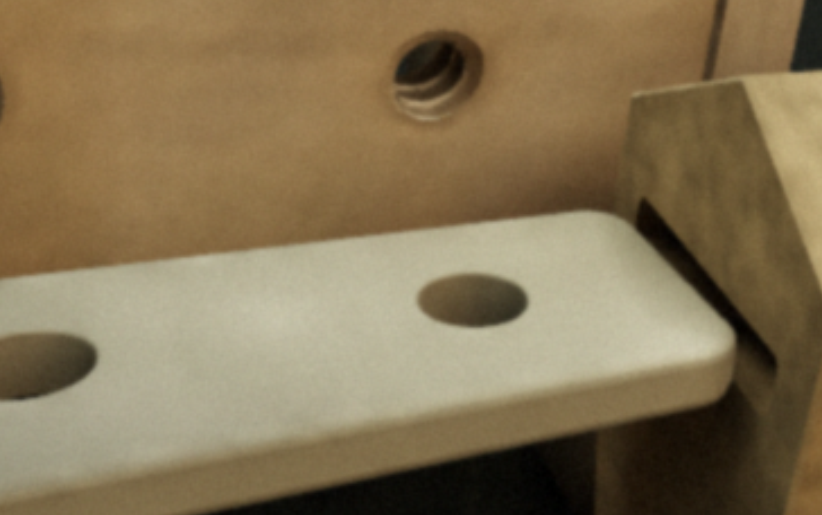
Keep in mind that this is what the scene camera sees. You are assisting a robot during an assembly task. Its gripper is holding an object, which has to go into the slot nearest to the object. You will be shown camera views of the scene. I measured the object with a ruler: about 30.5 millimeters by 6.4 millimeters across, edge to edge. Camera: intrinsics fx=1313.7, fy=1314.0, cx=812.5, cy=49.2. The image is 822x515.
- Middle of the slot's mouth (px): (698, 298)
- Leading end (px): (678, 295)
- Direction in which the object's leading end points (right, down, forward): [0.83, -0.04, 0.56]
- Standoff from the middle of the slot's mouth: 1.4 mm
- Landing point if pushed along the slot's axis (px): (690, 293)
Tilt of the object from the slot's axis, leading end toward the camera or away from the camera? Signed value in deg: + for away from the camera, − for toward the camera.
1
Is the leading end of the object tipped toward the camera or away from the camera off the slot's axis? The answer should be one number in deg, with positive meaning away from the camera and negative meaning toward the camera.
1
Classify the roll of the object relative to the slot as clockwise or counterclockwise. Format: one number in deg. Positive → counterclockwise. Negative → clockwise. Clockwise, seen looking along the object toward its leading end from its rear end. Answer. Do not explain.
5
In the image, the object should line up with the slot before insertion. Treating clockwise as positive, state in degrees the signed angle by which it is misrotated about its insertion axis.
-5°
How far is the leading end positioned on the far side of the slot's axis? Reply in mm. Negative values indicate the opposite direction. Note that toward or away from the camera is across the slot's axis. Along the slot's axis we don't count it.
1.5
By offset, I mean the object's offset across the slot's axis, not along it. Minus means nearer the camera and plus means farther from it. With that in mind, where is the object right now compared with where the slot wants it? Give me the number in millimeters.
+1.5 mm
